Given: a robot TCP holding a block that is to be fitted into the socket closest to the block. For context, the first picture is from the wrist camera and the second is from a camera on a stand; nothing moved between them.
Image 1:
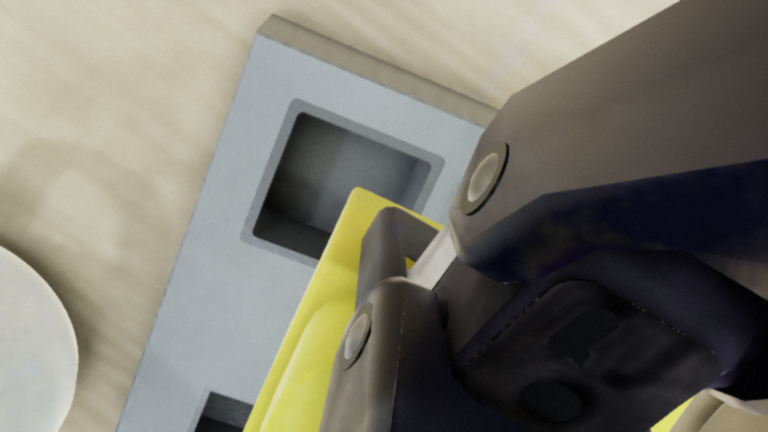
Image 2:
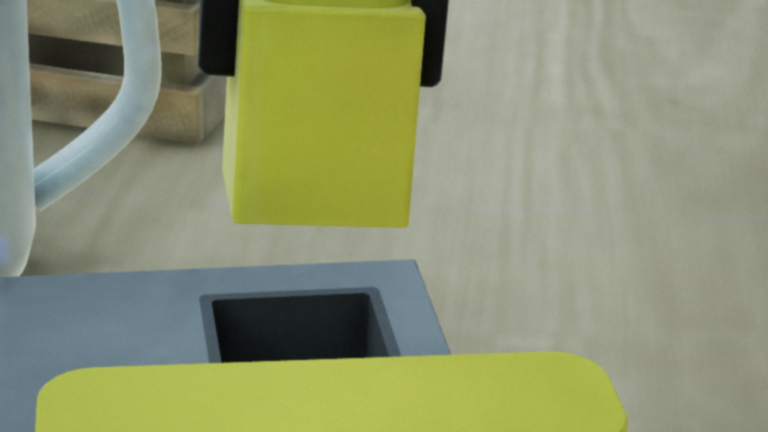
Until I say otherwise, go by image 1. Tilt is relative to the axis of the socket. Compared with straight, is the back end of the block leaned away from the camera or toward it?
Toward the camera
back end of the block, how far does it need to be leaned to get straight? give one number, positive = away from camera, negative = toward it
+6°
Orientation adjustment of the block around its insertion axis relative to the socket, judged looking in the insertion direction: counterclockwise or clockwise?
counterclockwise
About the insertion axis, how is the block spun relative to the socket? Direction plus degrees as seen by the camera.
CW 2°
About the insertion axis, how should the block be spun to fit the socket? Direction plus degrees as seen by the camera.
CCW 2°
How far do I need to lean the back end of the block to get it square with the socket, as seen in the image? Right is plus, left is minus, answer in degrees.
5°
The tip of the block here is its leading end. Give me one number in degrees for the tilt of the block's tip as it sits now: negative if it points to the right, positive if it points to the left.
-5°
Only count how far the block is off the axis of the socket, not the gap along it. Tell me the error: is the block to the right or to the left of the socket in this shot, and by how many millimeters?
To the right, 11.3 millimeters
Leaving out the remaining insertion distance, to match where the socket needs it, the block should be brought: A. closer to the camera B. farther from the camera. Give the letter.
A
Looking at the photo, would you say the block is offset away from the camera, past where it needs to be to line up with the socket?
Yes
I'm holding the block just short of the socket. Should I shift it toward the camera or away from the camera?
I should shift it toward the camera.
